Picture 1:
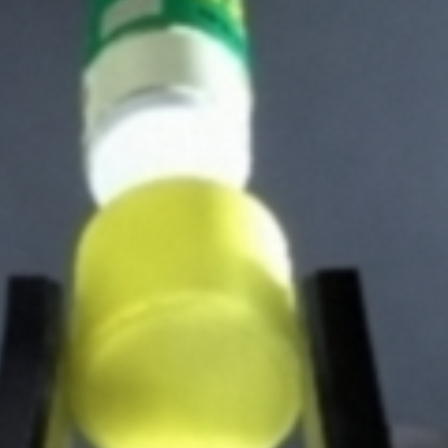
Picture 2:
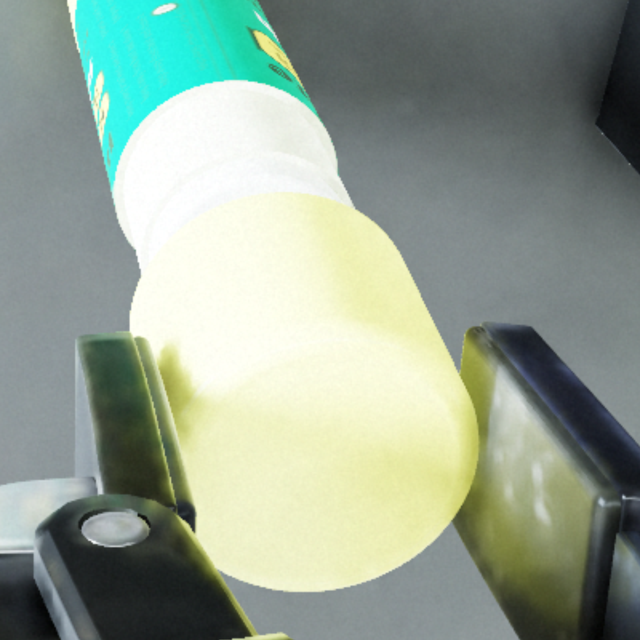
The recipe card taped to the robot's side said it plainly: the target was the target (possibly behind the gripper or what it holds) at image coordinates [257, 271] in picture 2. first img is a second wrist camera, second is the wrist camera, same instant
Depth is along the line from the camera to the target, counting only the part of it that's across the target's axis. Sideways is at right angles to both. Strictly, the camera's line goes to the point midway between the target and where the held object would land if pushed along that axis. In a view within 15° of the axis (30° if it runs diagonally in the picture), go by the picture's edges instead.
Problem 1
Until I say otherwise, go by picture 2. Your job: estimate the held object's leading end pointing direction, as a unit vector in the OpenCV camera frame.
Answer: [-0.03, -0.50, 0.87]

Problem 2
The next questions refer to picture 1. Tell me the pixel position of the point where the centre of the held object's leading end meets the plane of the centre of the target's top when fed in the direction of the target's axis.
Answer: (180, 197)

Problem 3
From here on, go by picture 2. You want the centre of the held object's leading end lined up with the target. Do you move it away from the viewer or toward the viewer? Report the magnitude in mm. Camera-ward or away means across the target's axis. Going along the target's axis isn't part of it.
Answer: Away, 4.5 mm

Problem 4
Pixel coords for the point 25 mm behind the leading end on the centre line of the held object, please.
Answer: (313, 446)

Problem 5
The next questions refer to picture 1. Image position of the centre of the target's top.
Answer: (166, 176)

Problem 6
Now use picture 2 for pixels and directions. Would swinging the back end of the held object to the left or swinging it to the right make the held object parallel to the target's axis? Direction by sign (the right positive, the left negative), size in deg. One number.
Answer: 1

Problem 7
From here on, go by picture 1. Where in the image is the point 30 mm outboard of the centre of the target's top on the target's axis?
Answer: (166, 288)

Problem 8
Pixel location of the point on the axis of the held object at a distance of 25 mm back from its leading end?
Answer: (185, 375)

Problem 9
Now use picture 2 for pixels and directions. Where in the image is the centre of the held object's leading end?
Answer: (270, 319)

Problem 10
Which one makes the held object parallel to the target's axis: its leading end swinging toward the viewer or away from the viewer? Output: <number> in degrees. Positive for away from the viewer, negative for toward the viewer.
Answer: 1

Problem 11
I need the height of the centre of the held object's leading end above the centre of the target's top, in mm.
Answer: 19.3 mm

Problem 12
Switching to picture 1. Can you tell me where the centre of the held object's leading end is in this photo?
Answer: (182, 266)

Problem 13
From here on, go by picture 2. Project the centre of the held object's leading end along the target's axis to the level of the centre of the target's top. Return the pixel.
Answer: (242, 242)

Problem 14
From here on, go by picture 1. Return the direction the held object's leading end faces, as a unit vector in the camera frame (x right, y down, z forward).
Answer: [0.00, -0.51, 0.86]

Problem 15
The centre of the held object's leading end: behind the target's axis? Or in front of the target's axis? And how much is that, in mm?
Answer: Behind, 3.9 mm

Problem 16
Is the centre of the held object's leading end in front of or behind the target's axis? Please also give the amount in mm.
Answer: Behind, 3.9 mm
